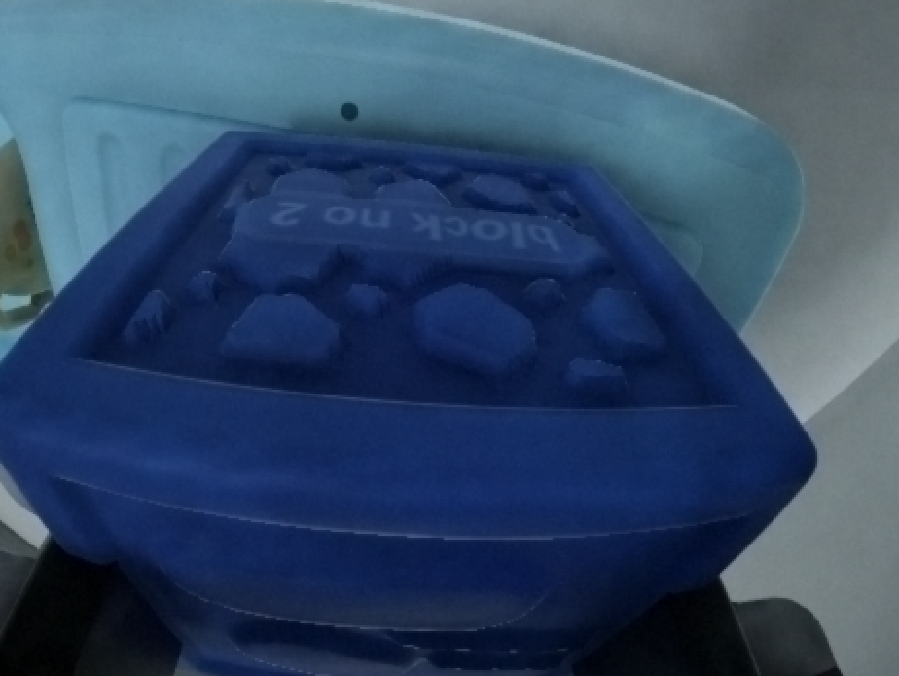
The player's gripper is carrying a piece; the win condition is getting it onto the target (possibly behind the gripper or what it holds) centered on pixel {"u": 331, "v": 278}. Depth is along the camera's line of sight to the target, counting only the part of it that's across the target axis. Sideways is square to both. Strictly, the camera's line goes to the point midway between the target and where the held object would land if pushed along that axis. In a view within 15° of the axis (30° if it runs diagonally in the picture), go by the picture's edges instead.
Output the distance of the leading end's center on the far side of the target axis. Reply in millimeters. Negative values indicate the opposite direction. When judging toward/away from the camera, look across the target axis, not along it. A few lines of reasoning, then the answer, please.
Leading end at (396, 302), target at (331, 278)
Gap along the axis ≈ 8.3 mm
Pushed straight on, it lands at (405, 275)
Its miss has a component of 33.1 px towards the camera
Scale that way ≈ 4.6 px/mm
Offset = 33.1 / 4.6 = 7.2 mm
Answer: -7.2
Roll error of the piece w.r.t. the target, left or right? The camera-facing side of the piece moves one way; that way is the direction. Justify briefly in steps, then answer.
Across its leading end, its midline runs from (232, 286) to (556, 315)
Matched to the target, that would run from (231, 277) to (553, 323)
So it's rolled about 4° left
Answer: left
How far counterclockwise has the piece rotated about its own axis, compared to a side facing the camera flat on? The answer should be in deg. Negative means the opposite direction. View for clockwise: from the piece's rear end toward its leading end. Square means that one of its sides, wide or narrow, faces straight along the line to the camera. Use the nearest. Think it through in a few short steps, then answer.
Across its leading end, its midline runs from (232, 286) to (556, 315)
Square to the camera, that would run from (233, 295) to (559, 306)
So it's rolled about 4° clockwise
Answer: -4
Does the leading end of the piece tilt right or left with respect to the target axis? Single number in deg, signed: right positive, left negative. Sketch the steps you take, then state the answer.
Leading end at (396, 302)
50 mm back along its center line: (384, 615)
If it were straight, that would be at (293, 604)
The difference has a component of 82.2 px right
At about 10.79 px/mm, that's 82.2 / 10.79 = 7.6 mm
Its rear end leans asin(7.6 / 50) = 9° that way, so its leading end points left
Answer: -9
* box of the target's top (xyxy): [57, 97, 715, 439]
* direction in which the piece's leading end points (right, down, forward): [0.02, -0.49, 0.87]
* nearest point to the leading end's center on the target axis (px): (317, 304)
